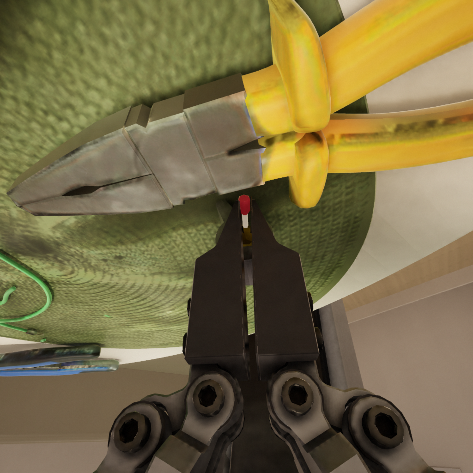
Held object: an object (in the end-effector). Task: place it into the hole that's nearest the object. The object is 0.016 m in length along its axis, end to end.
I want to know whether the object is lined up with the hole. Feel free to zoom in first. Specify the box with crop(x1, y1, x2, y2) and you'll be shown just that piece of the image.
crop(210, 170, 310, 270)
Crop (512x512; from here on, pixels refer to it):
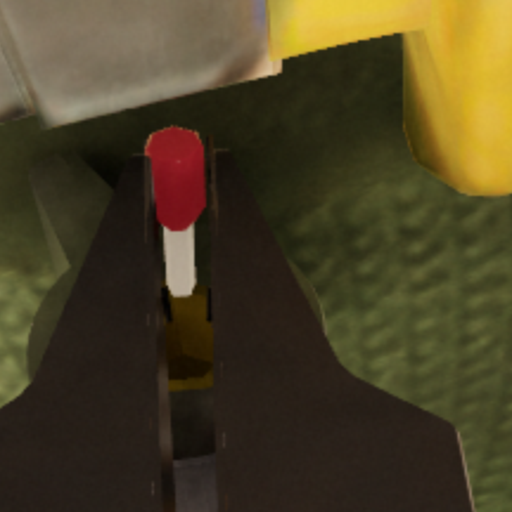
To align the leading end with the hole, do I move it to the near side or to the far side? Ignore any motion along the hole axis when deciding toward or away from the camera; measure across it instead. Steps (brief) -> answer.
Leading end at [180, 289], hole at [173, 334]
Gap along the axis ≈ 1.4 mm
Pushed straight in, it lands at [182, 300]
Its miss has a component of 31.8 px to the far side
Scale that way ≈ 9.57 px/mm
Offset = 31.8 / 9.57 = 3.3 mm
Answer: Near side
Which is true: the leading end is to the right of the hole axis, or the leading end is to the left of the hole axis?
Right
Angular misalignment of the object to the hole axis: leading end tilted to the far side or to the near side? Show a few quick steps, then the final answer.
Leading end at [180, 289]
10 mm back along its center line: [175, 199]
If it were straight, that would be at [166, 205]
The difference has a component of 4.8 px to the far side
At about 9.61 px/mm, that's 4.8 / 9.61 = 0.5 mm
Its tail end leans asin(0.5 / 10) = 3° that way, so its leading end points to the near side
Answer: Near side
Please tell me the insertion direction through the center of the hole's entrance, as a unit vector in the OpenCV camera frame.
[0.13, 0.60, 0.79]
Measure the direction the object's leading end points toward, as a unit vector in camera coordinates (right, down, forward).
[0.06, 0.65, 0.75]
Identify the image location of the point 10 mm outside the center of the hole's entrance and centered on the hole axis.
[158, 253]
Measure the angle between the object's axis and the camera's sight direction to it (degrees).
43°
